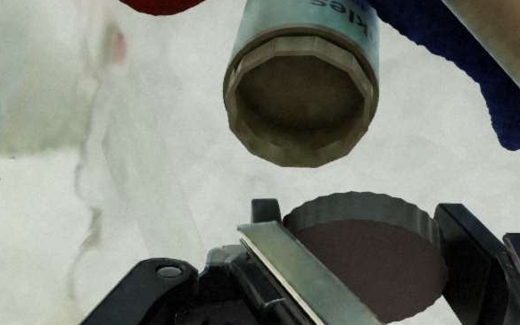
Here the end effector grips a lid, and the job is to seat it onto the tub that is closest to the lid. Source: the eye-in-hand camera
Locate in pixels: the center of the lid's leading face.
[356, 251]
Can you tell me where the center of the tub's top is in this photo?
[296, 115]
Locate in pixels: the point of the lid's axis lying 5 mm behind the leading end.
[355, 265]
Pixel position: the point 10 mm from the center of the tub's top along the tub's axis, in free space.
[293, 137]
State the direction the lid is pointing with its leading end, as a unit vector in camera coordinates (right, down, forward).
[0.16, -0.77, 0.62]
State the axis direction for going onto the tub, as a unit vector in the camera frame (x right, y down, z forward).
[0.17, -0.77, 0.62]
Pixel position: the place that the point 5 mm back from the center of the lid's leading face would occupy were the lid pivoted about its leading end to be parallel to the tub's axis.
[355, 265]
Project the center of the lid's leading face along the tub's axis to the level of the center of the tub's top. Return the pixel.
[358, 179]
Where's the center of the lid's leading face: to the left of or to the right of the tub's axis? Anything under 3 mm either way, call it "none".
Right
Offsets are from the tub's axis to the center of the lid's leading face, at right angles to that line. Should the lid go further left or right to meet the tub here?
left
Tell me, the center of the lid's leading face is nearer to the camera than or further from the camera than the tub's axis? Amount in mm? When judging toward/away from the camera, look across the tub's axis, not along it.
24 mm further
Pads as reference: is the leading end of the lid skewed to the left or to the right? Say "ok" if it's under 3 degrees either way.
Right
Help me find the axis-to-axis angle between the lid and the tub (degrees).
0.5
